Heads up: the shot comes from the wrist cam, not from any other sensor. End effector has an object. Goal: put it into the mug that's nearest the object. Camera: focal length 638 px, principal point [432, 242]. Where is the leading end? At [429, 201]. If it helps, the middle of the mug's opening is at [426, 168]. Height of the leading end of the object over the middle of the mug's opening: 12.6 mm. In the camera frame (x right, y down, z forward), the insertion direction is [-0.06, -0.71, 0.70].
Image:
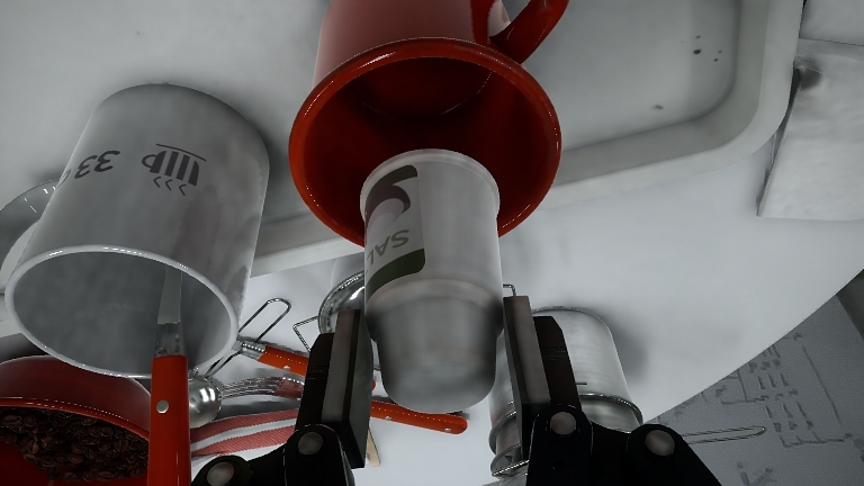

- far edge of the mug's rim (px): [434, 252]
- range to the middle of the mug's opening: 21.7 cm
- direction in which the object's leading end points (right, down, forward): [-0.04, -0.74, 0.67]
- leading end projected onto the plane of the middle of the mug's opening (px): [427, 176]

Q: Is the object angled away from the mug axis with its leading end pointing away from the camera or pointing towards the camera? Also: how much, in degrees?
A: 2.3° towards

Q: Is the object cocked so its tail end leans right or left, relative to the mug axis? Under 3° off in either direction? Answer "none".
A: none

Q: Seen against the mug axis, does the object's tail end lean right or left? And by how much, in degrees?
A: 1.6° left

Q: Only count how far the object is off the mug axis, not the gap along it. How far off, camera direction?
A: 3.6 mm too far from the camera.

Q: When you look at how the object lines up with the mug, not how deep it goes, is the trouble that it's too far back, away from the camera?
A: Yes
